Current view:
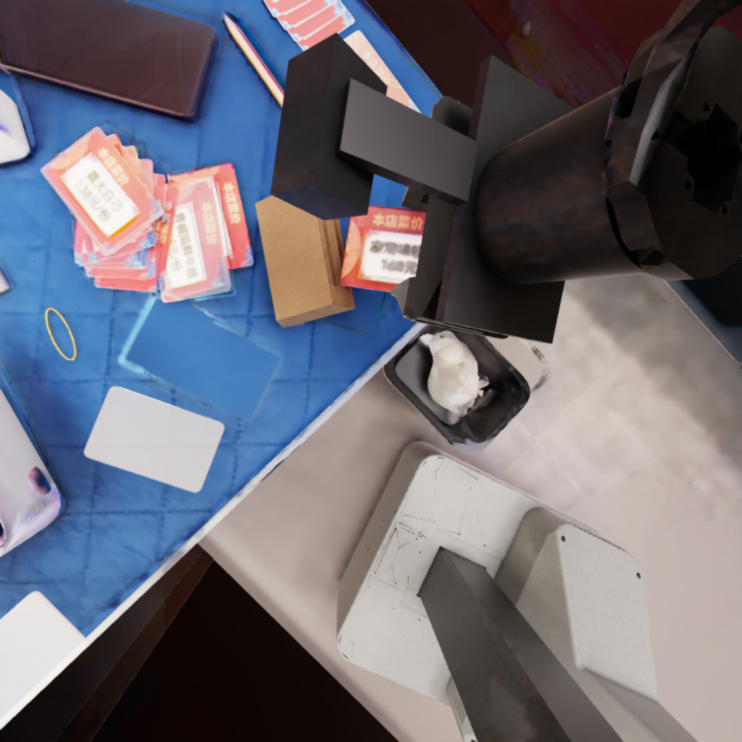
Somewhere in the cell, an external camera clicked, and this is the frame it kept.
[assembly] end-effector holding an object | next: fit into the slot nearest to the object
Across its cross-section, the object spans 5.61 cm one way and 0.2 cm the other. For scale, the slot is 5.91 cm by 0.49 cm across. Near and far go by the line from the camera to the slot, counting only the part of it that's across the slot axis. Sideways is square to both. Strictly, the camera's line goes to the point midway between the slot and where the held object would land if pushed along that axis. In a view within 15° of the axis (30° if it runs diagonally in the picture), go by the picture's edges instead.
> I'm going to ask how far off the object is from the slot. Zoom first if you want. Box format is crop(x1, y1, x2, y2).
crop(280, 190, 440, 350)
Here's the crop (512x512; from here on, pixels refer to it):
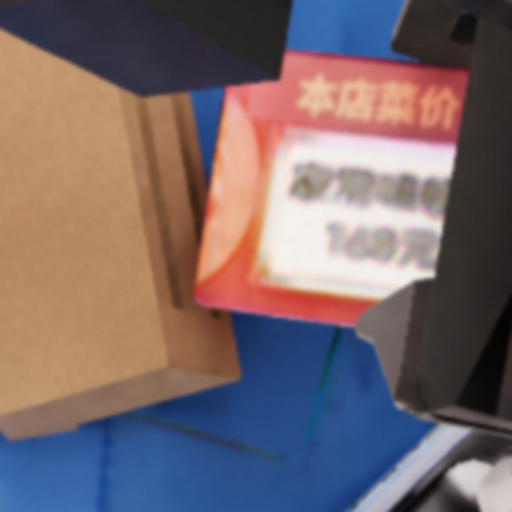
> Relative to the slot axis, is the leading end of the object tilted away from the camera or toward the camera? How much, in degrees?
6° toward
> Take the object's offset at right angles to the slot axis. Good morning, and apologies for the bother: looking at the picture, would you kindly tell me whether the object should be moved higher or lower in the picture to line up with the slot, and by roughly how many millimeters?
Higher, by 3.7 mm
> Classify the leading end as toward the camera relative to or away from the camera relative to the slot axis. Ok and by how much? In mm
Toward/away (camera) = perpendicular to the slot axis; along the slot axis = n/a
2.5 mm away
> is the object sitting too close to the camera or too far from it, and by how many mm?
too far from the camera, 2.5 mm
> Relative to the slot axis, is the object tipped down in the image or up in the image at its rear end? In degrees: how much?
24° down
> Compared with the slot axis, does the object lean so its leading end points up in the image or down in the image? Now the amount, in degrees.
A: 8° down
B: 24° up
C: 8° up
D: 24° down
B
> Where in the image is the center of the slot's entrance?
(155, 178)
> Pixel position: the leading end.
(211, 176)
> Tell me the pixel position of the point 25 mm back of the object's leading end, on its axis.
(321, 189)
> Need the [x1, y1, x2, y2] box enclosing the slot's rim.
[125, 44, 185, 310]
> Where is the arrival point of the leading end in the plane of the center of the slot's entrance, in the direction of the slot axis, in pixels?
(166, 193)
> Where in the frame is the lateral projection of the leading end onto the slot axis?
(200, 161)
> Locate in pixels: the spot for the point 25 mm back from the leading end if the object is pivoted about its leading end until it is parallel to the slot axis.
(312, 139)
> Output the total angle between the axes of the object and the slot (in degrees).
25
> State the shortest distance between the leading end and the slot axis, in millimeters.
4.5
